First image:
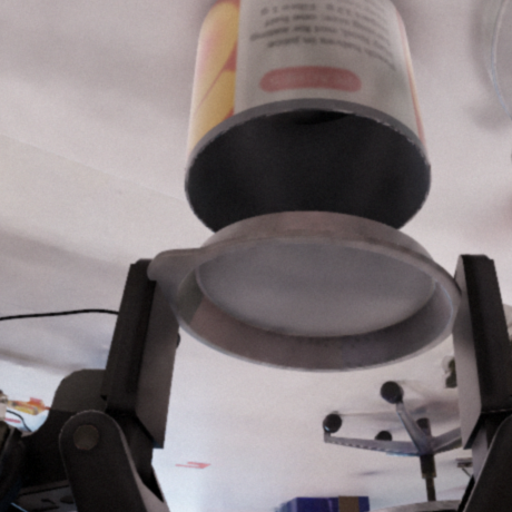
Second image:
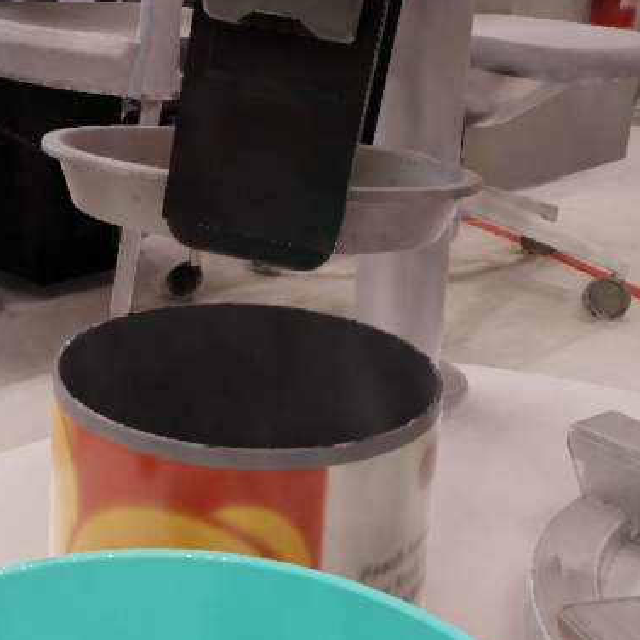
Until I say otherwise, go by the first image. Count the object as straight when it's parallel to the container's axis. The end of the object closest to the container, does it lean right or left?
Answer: It leans right.

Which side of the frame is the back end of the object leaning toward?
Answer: Left

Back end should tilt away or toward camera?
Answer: away

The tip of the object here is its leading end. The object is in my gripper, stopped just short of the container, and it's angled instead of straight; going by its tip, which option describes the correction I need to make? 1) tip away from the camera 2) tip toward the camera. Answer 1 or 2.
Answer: 2

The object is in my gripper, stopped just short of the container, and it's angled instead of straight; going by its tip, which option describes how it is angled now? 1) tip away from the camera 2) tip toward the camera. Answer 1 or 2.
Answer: 1
